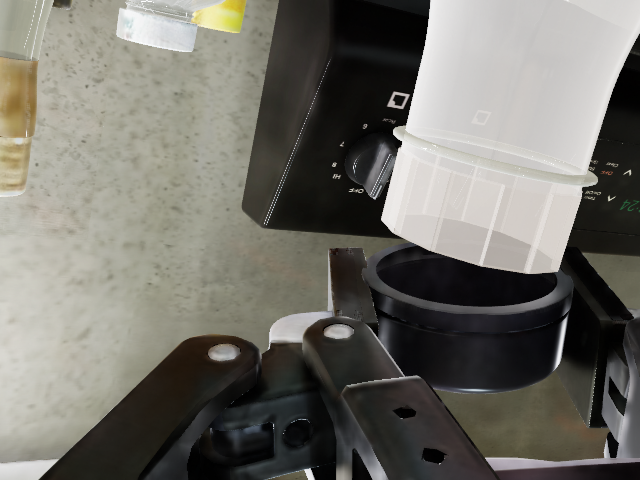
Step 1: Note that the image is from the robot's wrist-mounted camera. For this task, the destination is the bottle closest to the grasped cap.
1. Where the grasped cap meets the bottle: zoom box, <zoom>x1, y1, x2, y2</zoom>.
<zoom>310, 100, 640, 430</zoom>
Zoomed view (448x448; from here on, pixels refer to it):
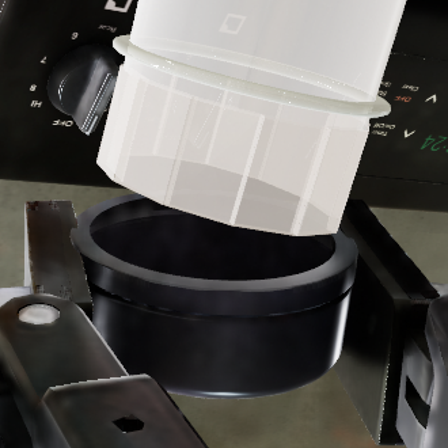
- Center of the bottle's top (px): (217, 190)
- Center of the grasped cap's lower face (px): (210, 232)
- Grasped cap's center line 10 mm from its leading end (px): (206, 294)
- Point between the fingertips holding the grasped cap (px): (186, 255)
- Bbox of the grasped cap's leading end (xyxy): [69, 187, 358, 289]
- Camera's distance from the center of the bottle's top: 15.4 cm
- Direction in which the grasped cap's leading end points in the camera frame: [0.00, -0.95, -0.32]
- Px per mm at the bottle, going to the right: 7.0
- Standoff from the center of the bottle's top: 6 mm
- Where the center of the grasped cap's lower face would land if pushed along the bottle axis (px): (222, 191)
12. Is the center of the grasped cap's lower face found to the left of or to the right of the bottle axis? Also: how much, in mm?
Right, 1 mm
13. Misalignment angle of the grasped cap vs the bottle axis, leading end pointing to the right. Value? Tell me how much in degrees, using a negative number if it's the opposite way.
-11
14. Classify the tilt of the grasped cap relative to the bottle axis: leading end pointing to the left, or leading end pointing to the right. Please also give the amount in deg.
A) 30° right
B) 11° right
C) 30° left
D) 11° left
D
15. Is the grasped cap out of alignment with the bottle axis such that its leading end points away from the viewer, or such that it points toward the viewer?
Toward
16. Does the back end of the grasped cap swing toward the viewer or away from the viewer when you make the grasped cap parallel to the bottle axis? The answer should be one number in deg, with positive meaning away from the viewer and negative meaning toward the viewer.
-6
